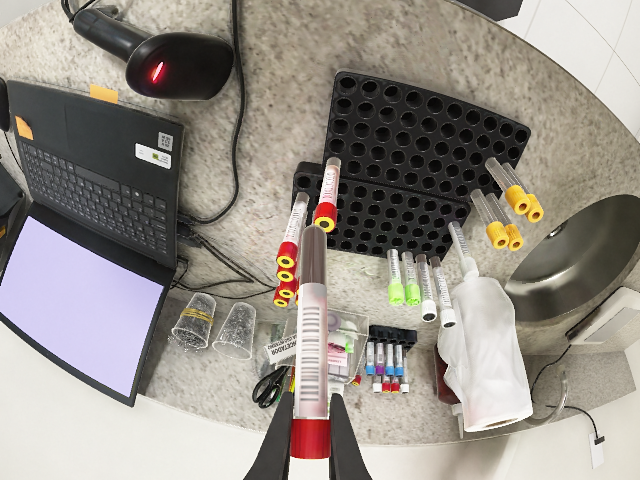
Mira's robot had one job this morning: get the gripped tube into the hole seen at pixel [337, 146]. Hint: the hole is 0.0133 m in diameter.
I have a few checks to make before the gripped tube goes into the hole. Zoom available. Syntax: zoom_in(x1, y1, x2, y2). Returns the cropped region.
zoom_in(210, 70, 440, 300)
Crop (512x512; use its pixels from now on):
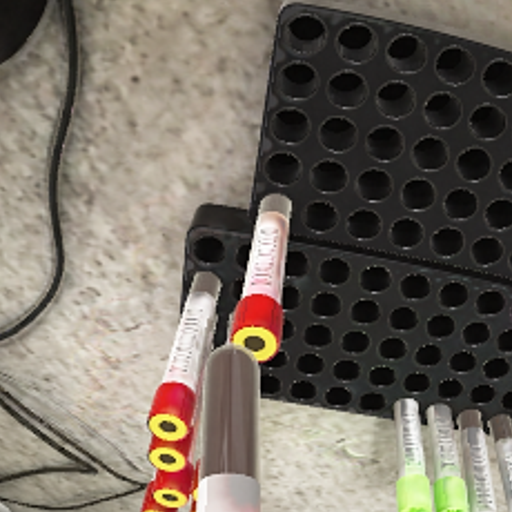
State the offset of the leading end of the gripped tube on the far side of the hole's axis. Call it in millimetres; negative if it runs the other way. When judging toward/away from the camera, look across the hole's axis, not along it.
-4.2
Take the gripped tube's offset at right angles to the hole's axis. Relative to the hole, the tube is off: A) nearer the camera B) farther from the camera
A
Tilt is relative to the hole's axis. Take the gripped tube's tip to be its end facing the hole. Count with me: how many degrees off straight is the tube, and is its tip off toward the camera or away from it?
10 degrees, toward the camera.
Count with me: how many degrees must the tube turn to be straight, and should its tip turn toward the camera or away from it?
10 degrees, away from the camera.
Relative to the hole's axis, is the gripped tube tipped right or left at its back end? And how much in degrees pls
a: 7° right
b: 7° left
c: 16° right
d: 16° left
a
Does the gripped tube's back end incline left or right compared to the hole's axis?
Right
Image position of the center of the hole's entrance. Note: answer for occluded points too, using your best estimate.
(283, 169)
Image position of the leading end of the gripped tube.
(232, 349)
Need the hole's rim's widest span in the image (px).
35 px
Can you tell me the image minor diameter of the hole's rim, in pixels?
31 px
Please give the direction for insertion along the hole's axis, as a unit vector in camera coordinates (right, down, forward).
[0.11, -0.68, 0.72]
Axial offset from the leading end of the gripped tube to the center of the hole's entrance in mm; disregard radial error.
114.3 mm
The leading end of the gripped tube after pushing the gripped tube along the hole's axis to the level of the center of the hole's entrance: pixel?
(269, 157)
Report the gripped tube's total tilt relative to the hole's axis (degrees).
12°
